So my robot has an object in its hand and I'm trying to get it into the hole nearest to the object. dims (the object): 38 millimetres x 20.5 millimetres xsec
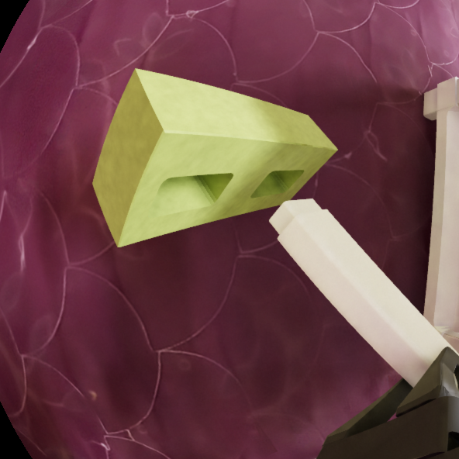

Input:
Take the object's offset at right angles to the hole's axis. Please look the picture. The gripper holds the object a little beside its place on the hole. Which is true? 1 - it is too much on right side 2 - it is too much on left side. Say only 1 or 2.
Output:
2
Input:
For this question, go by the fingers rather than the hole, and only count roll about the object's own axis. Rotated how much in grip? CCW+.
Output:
-2.8°
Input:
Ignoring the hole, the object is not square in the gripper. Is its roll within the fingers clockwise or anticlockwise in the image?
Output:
Clockwise
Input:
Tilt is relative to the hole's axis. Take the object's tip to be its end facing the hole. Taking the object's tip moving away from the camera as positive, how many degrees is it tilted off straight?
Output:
4.1°
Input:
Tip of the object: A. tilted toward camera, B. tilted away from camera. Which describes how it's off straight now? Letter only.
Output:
B
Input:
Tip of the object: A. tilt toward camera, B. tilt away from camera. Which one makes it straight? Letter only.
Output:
A
